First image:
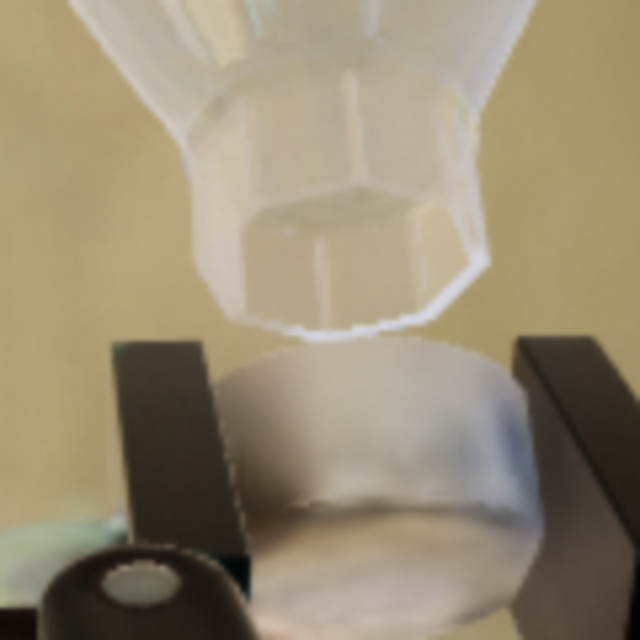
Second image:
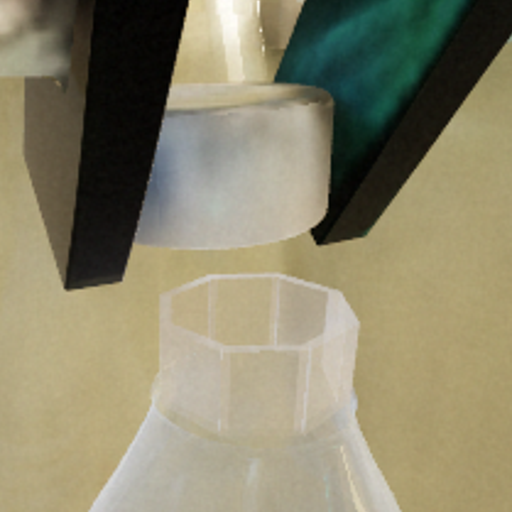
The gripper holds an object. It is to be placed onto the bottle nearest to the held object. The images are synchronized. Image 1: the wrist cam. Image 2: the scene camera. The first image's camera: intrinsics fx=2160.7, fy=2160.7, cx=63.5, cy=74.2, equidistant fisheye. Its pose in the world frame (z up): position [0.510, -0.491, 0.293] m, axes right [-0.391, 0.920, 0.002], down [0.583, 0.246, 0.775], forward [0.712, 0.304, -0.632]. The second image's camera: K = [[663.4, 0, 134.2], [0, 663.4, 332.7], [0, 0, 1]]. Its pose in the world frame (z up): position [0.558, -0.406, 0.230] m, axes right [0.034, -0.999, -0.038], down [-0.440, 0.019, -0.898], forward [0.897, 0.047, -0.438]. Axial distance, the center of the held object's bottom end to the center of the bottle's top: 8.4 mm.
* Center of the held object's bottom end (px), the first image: (354, 421)
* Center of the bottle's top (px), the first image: (342, 263)
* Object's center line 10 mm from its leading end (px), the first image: (364, 533)
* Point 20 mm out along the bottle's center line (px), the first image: (362, 490)
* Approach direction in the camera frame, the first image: [0.00, -0.77, 0.63]
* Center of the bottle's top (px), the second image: (253, 307)
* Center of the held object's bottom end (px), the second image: (204, 215)
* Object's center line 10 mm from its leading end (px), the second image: (204, 130)
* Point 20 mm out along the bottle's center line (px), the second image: (262, 126)
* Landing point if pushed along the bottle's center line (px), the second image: (204, 280)
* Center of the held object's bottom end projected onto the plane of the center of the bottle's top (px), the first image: (346, 332)
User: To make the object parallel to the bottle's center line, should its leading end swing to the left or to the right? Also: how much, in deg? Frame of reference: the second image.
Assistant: 1 degree left
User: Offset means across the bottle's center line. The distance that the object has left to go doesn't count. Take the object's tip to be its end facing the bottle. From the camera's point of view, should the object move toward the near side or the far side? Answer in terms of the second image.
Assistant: Toward the near side.
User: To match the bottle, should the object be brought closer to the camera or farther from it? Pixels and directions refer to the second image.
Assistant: Closer
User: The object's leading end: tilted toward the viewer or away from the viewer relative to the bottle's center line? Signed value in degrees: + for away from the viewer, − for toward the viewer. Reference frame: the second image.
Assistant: 0
